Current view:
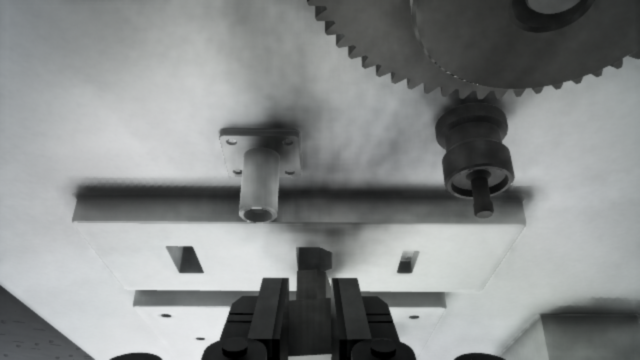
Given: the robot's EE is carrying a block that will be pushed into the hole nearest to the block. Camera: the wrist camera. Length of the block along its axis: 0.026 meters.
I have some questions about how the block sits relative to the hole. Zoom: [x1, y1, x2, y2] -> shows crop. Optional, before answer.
[220, 180, 400, 360]
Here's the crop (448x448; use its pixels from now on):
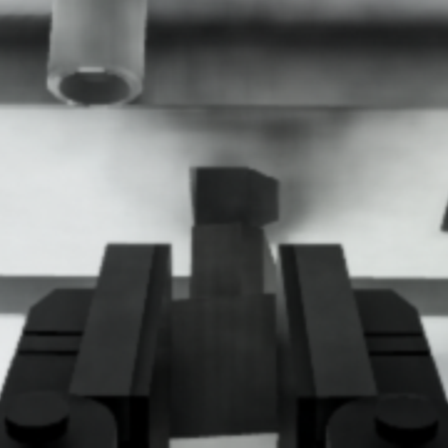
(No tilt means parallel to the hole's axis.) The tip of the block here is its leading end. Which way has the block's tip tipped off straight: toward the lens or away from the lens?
Away from the lens, by 5°.
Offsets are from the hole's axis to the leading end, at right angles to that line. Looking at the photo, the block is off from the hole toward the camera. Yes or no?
No
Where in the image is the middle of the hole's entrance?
(235, 202)
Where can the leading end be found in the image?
(238, 254)
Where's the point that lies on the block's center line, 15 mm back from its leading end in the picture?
(237, 374)
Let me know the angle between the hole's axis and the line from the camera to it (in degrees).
67°
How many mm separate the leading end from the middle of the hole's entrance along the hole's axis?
3 mm
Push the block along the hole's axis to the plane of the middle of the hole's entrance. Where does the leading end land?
(238, 231)
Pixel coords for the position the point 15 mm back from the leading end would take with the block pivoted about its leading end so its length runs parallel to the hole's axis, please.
(237, 378)
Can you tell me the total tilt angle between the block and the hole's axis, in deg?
5°
